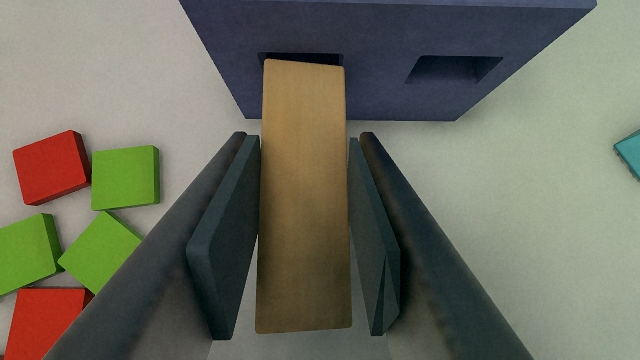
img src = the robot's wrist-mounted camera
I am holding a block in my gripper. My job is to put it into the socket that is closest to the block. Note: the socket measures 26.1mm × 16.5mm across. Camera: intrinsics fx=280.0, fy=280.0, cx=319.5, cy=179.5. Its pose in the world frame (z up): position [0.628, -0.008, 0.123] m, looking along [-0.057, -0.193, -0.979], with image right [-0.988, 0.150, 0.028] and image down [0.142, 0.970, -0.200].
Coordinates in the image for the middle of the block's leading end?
(302, 74)
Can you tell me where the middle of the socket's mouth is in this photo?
(301, 69)
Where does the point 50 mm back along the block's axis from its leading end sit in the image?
(302, 229)
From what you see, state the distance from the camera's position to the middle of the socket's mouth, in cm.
9.9 cm
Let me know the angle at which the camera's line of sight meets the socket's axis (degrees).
57°
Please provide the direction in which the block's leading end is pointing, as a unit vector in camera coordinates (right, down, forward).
[-0.01, -0.98, 0.21]
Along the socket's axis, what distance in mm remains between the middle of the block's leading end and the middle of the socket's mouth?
1.7 mm
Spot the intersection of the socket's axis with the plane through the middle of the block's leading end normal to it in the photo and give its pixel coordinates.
(301, 73)
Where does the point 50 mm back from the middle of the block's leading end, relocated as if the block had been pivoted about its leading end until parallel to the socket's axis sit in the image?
(300, 230)
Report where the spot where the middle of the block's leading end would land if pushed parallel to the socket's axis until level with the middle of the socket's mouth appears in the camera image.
(302, 70)
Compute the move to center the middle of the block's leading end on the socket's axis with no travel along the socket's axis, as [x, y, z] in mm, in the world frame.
[0.4, -0.1, 0.5]
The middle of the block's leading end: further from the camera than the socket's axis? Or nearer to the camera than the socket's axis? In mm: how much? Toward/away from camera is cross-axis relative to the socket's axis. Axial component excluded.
further, 0.5 mm
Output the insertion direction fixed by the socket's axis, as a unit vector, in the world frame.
[-0.15, -0.99, 0.00]
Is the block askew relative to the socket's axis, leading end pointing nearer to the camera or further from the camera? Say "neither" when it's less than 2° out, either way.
neither
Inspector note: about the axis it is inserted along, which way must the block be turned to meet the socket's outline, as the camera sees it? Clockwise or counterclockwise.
counterclockwise
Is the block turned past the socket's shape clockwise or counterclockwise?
clockwise
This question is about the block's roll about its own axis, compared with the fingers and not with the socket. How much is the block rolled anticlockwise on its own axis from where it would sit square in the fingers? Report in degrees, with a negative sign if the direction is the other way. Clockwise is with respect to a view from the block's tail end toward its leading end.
-9
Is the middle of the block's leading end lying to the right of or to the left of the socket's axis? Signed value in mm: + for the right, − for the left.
+0.4
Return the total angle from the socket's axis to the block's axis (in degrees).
1°
